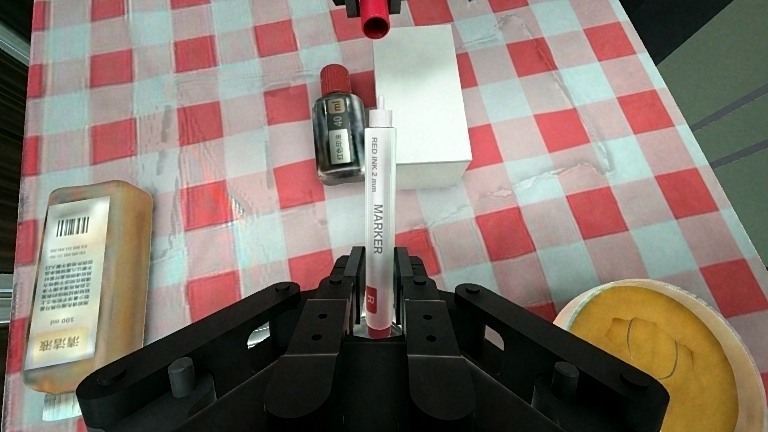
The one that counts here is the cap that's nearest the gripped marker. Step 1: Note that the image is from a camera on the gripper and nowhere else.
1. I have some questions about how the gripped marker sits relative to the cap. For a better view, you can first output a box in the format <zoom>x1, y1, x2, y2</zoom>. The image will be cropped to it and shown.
<zoom>280, 0, 500, 220</zoom>
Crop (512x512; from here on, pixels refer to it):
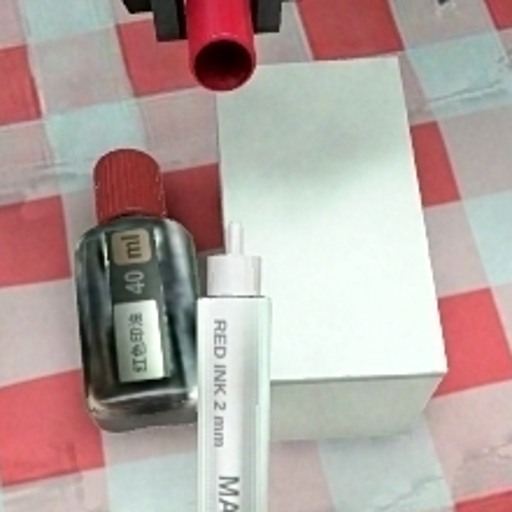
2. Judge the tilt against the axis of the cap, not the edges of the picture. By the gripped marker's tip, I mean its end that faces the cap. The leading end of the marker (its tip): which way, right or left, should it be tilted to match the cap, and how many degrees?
Left, 6°
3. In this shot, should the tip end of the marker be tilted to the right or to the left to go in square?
It should be tilted to the left.
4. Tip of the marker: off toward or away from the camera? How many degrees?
Toward, 28°
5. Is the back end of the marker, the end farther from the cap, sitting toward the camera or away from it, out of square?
Away from it
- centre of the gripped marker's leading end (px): (235, 220)
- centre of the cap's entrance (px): (223, 66)
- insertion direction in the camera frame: [-0.08, -0.96, 0.25]
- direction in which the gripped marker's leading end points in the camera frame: [0.01, -0.97, -0.23]
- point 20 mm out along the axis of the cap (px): (230, 147)
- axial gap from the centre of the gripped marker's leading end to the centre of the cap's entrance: 36.8 mm
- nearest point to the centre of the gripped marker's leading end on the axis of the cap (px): (237, 220)
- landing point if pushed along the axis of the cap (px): (220, 66)
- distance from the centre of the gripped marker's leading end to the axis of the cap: 0.5 mm
